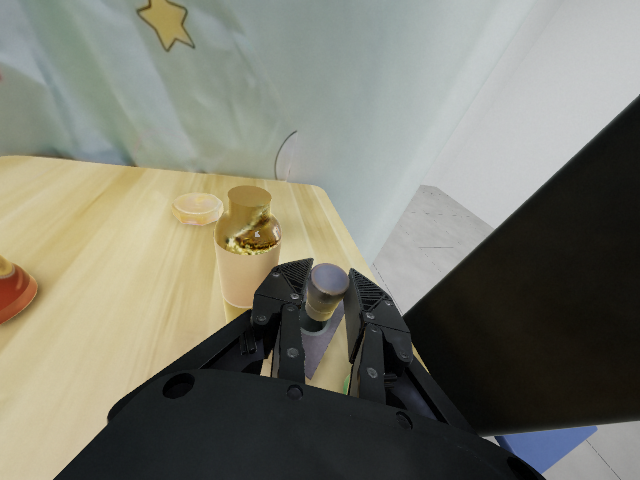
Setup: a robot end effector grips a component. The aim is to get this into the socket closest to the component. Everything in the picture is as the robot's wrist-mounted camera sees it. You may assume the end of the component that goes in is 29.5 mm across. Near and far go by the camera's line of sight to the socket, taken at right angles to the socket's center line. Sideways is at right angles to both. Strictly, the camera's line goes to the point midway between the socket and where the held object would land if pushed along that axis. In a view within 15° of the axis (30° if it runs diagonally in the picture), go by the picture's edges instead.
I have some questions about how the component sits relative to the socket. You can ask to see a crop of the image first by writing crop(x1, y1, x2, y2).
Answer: crop(250, 270, 350, 370)
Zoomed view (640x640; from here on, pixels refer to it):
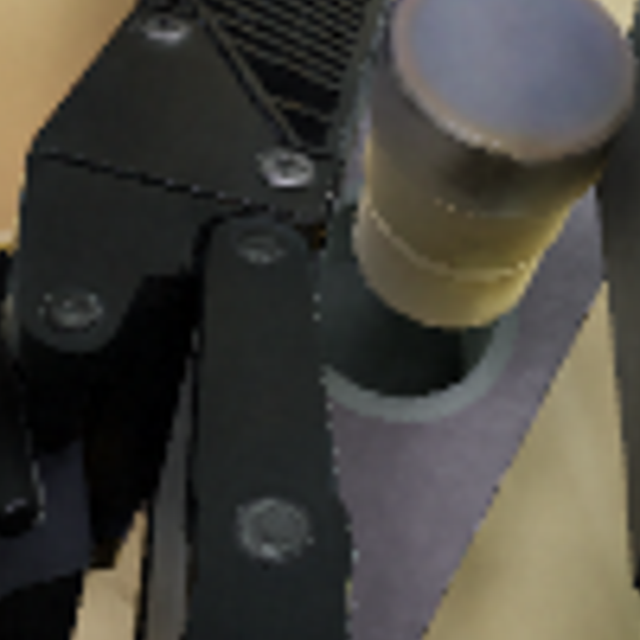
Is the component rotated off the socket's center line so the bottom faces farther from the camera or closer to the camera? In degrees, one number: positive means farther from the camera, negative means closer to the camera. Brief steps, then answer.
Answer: If it were straight, the component would be seen about 32° from end-on
It's seen about 34° from end-on
Its back end leans 34 - 32 = 2° farther from the camera, so its bottom points closer to the camera
So: -2
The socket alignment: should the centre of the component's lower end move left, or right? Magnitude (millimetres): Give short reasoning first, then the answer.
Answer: Bottom at (443, 243), socket at (397, 291)
Gap along the axis ≈ 16.7 mm
Pushed straight in, it lands at (417, 298)
Its miss has a component of 21.6 px right
Scale that way ≈ 6.48 px/mm
Offset = 21.6 / 6.48 = 3.3 mm
So: 3.3 mm left
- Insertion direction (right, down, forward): [-0.24, 0.73, 0.63]
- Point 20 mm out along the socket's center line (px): (426, 225)
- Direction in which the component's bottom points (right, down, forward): [-0.19, 0.77, 0.61]
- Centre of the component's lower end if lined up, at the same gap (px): (421, 236)
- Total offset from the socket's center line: 3.4 mm
